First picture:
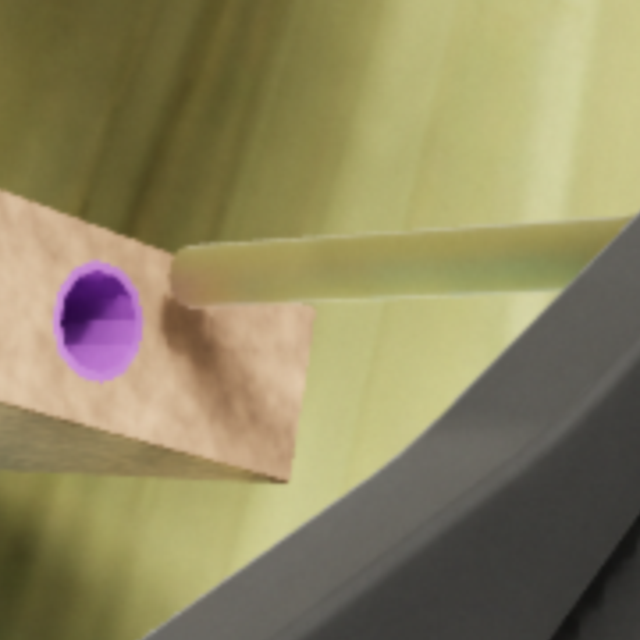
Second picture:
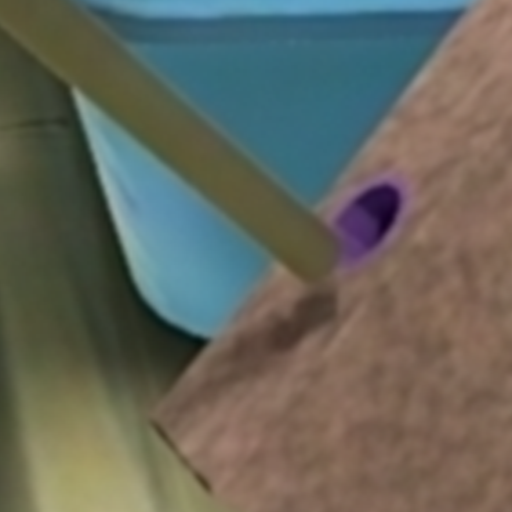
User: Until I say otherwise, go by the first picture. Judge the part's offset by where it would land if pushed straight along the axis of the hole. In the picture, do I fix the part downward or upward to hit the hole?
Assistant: Fix it downward in the picture.
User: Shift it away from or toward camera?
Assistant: Toward
